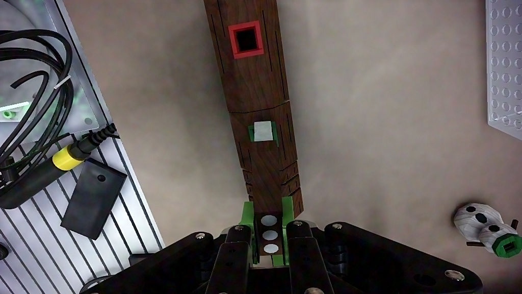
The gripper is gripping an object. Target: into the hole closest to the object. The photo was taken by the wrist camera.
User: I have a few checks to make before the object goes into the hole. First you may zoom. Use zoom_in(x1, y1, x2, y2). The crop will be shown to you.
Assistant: zoom_in(220, 60, 320, 160)
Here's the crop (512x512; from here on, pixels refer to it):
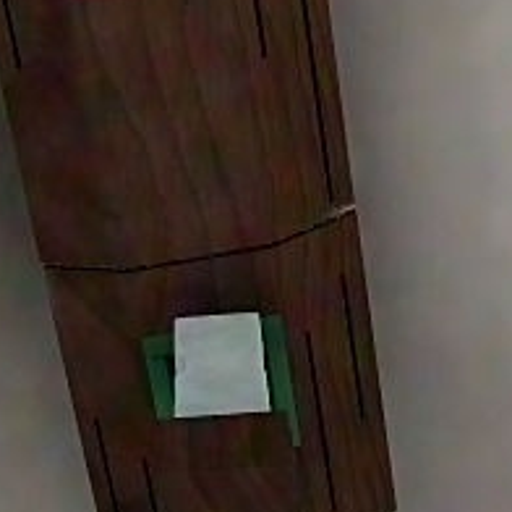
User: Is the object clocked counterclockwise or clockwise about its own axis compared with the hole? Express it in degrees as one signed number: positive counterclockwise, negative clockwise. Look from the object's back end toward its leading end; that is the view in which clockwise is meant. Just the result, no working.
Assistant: -6
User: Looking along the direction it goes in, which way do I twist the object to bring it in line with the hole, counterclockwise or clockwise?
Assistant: Twist it 6° counterclockwise.
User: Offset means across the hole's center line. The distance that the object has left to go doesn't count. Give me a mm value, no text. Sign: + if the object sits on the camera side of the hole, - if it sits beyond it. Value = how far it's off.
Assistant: 9
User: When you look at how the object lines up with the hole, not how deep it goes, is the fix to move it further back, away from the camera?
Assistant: Yes
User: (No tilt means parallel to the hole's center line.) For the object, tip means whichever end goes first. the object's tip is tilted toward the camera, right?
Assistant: yes
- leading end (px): (218, 341)
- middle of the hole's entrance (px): (222, 392)
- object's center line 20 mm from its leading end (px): (222, 414)
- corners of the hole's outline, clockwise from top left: (168, 356), (261, 340), (275, 428), (184, 443)
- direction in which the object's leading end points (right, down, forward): [-0.02, -0.55, 0.83]
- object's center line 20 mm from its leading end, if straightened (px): (221, 383)
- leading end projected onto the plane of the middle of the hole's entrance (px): (217, 333)
